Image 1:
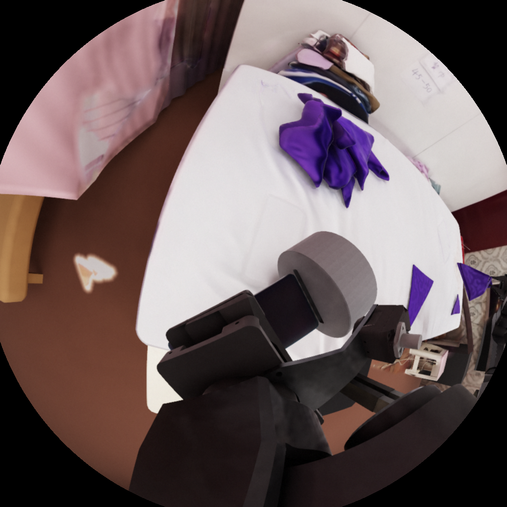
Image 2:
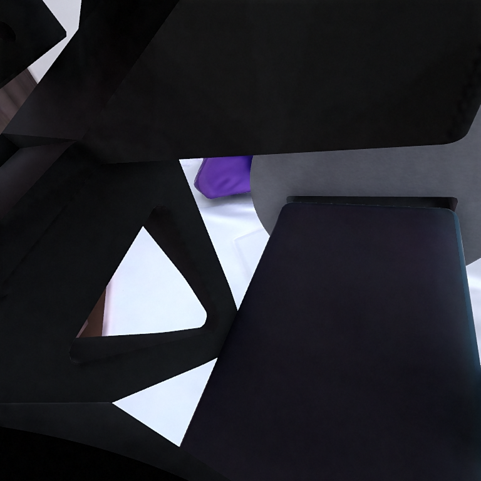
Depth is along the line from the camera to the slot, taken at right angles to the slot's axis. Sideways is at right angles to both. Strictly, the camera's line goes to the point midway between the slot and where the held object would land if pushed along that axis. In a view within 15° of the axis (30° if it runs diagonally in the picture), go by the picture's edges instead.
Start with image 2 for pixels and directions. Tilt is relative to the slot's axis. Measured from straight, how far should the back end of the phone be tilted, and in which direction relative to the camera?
8°, toward the camera
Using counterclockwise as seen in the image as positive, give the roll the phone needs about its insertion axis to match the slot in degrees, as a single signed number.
2
